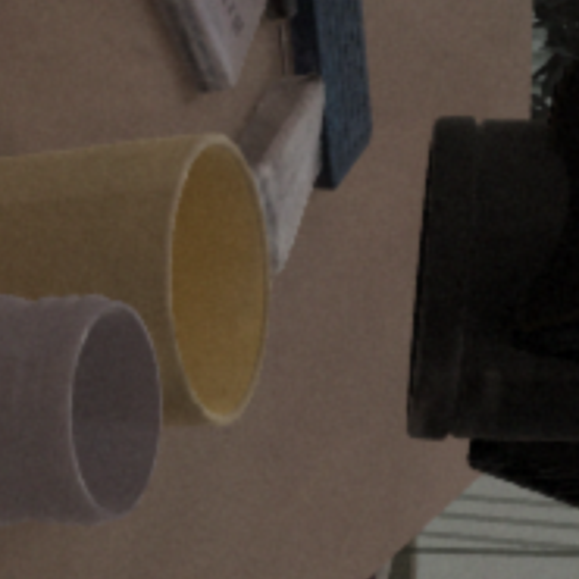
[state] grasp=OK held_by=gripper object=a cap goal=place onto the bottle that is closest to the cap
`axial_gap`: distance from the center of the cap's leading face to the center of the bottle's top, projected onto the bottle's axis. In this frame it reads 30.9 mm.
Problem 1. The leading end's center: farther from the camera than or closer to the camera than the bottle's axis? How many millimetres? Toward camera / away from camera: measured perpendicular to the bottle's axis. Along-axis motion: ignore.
4 mm farther
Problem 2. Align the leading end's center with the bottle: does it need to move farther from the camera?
no
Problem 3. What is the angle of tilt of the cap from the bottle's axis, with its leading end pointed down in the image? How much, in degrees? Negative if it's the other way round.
-3.2
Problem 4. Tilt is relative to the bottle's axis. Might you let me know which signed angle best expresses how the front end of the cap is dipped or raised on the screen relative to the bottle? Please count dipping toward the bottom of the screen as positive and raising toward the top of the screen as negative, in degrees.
-3.2°
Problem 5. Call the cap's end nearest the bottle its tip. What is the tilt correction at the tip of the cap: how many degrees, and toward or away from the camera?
13.8° away from the camera
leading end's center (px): [419, 281]
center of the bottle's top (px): [118, 411]
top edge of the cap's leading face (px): [433, 118]
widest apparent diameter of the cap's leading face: 324 px
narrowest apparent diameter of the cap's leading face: 9 px
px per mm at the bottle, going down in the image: 9.2
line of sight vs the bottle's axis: 64.1°
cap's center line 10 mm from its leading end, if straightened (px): [528, 277]
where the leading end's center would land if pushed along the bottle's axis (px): [132, 293]
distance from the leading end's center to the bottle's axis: 13 mm
